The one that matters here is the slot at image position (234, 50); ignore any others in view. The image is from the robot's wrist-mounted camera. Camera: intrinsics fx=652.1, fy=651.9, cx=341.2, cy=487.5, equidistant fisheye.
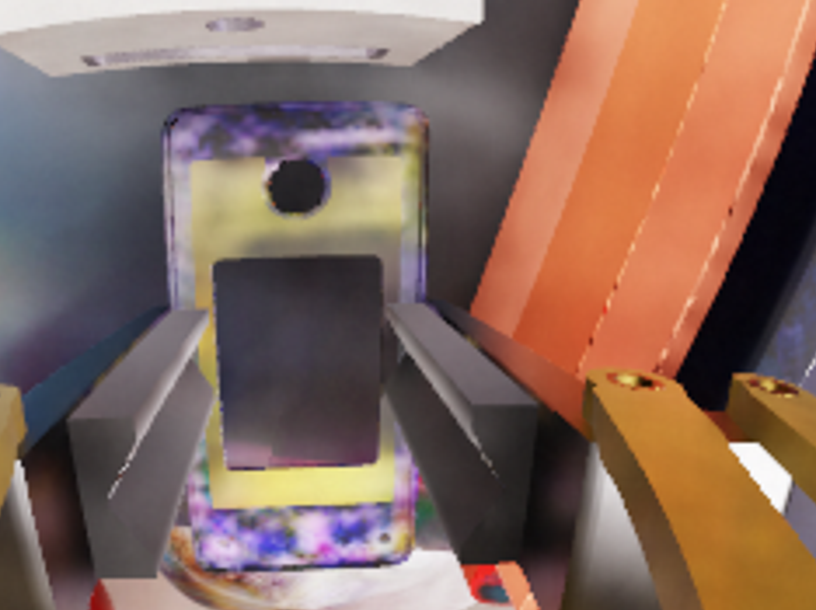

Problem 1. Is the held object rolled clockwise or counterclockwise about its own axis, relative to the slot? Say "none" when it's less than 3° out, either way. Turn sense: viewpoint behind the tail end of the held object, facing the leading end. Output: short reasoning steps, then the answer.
Across its leading end, its midline runs from [170, 110] to [420, 105]
Matched to the slot, that would run from [169, 109] to [417, 106]
So it's rolled about 5° counterclockwise
Final answer: Counterclockwise
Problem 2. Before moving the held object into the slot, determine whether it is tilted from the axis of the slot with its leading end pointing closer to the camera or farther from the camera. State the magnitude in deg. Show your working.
If it were straight, the held object would be seen about 82° from end-on
It's seen about 82° from end-on
Its tail end leans 82 - 82 = 0°
Final answer: 0°
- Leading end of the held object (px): [295, 103]
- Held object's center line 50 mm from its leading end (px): [299, 345]
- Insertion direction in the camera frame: [0.01, -0.90, -0.44]
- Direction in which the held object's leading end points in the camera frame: [0.00, -0.90, -0.44]
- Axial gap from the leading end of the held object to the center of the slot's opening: 11.0 mm
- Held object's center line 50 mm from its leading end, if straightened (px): [296, 345]
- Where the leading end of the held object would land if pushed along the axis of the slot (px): [295, 51]
